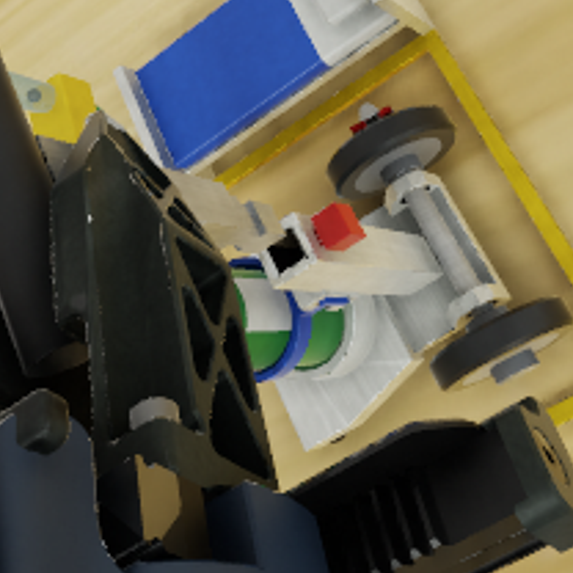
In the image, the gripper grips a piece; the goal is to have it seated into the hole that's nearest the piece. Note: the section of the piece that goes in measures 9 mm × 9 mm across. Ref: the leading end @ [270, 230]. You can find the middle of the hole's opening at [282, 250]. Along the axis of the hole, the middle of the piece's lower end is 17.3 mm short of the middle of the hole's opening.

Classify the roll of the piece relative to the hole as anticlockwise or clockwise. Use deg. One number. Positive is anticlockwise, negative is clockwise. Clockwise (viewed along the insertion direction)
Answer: 0

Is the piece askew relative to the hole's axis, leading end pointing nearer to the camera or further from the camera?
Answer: further

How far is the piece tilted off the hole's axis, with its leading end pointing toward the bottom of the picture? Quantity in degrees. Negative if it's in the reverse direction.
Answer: 1

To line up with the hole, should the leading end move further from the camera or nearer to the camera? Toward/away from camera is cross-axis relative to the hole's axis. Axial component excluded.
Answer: further

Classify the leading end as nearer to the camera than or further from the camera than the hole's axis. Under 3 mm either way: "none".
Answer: nearer
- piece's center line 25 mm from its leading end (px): [224, 221]
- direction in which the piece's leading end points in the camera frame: [0.45, 0.23, 0.86]
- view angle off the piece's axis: 25°
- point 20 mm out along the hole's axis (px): [244, 245]
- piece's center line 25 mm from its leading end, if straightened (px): [215, 222]
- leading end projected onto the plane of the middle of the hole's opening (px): [302, 235]
